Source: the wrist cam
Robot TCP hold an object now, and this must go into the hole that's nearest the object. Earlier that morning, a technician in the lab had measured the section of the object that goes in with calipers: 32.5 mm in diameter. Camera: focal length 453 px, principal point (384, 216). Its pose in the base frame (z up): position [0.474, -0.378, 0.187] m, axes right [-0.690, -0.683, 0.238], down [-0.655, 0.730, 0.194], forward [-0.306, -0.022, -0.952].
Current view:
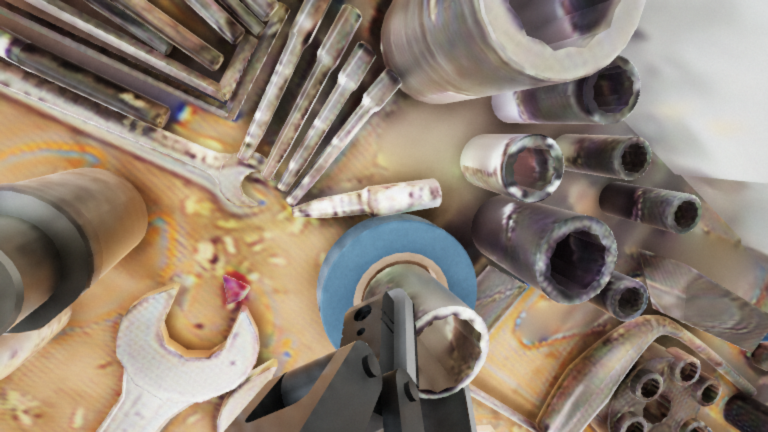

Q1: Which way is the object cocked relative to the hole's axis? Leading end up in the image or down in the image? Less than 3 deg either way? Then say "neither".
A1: up
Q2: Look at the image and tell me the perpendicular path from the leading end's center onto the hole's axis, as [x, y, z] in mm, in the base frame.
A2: [-2.6, -0.2, 0.0]
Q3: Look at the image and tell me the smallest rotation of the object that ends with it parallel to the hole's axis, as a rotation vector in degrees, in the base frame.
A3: [0, 7, 0]
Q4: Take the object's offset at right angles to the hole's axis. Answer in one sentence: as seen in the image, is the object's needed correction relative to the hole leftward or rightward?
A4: Its needed correction is rightward.
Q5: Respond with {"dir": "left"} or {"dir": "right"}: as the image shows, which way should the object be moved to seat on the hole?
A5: {"dir": "right"}
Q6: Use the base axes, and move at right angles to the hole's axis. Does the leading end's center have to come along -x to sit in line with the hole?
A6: yes
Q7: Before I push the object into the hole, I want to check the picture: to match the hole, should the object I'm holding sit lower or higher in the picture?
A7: lower
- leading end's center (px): (400, 300)
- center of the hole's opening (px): (402, 300)
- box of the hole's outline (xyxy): [361, 260, 441, 339]
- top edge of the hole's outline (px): (402, 260)
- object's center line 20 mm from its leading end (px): (419, 324)
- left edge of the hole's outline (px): (361, 304)
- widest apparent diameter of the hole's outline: 84 px
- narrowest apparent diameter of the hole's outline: 75 px
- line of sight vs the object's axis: 34 deg
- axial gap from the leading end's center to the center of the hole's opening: 4.0 mm
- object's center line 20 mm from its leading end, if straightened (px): (415, 320)
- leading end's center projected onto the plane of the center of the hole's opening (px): (397, 297)
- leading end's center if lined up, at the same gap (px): (405, 304)
